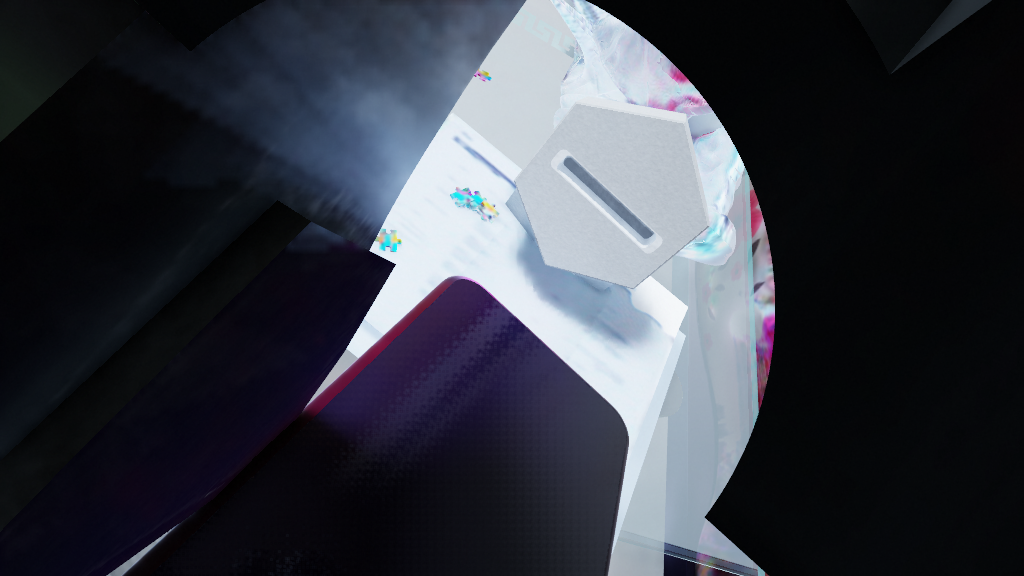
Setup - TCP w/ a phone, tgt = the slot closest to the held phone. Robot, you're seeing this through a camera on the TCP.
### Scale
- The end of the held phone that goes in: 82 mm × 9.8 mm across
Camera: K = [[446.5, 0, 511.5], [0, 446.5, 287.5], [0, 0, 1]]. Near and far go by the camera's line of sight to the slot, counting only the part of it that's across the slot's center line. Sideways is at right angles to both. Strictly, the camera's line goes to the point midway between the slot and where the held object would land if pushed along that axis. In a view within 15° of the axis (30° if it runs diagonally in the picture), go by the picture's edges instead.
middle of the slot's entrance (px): (606, 202)
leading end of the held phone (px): (542, 351)
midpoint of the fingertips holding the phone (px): (457, 537)
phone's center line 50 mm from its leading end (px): (487, 460)
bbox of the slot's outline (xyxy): [554, 152, 659, 250]
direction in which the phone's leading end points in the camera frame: [0.34, -0.44, 0.83]
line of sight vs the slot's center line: 18.0 degrees
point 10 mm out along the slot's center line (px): (604, 206)
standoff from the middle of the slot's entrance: 186.5 mm
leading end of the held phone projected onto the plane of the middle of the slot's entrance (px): (616, 201)
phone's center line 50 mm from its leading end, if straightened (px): (488, 461)
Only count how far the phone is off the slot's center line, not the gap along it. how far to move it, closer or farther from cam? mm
farther, 3.6 mm
